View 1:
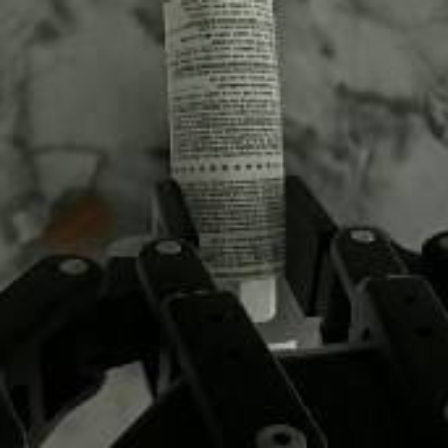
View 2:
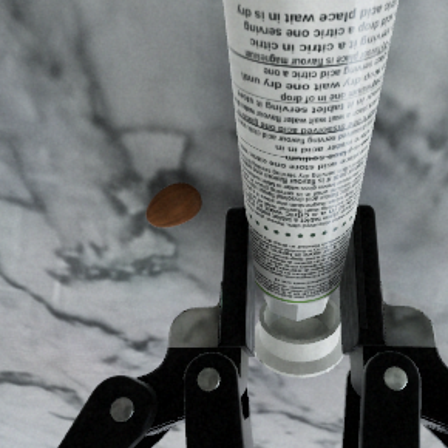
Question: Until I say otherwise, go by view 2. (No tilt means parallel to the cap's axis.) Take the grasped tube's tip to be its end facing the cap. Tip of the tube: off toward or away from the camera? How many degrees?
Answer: Away, 13°
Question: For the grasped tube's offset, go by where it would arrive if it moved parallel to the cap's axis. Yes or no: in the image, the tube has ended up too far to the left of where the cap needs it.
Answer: Yes
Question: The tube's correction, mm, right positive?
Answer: 1 mm
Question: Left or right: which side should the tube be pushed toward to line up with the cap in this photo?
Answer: right
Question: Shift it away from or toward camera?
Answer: Toward
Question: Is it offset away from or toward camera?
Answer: Away
